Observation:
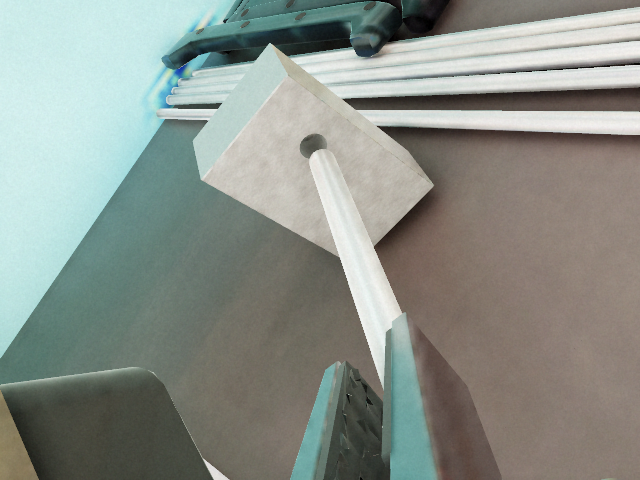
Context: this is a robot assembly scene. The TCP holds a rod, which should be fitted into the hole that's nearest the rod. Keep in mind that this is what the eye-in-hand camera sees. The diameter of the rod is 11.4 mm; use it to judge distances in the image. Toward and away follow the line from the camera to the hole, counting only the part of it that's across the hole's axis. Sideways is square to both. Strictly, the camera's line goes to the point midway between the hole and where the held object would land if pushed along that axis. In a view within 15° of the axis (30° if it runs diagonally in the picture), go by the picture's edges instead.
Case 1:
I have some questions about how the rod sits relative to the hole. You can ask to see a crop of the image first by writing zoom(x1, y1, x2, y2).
zoom(230, 100, 360, 230)
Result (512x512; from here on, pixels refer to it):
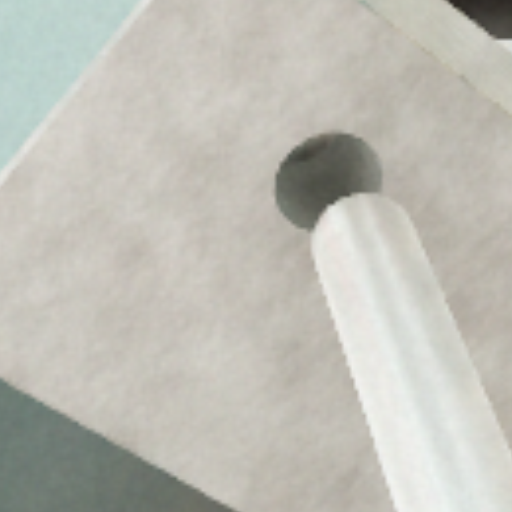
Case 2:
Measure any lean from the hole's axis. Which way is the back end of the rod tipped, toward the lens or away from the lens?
Toward the lens
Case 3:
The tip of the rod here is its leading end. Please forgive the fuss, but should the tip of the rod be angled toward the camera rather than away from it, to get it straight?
Yes
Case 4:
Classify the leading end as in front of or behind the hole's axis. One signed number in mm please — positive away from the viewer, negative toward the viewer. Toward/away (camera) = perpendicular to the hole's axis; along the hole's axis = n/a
-1.5
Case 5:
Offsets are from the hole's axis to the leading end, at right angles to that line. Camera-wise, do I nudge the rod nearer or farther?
farther
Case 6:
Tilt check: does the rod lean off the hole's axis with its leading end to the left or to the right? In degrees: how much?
right, 3 degrees
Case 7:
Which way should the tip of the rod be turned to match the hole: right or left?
Left
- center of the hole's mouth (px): (328,182)
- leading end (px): (362,241)
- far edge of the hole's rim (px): (350,224)
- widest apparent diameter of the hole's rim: 112 px
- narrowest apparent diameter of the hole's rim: 95 px
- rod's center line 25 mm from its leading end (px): (399,337)
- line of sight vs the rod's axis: 25 degrees
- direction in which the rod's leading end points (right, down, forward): [-0.15, -0.51, 0.85]
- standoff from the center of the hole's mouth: 16.0 mm
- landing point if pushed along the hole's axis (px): (326,171)
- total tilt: 10 degrees
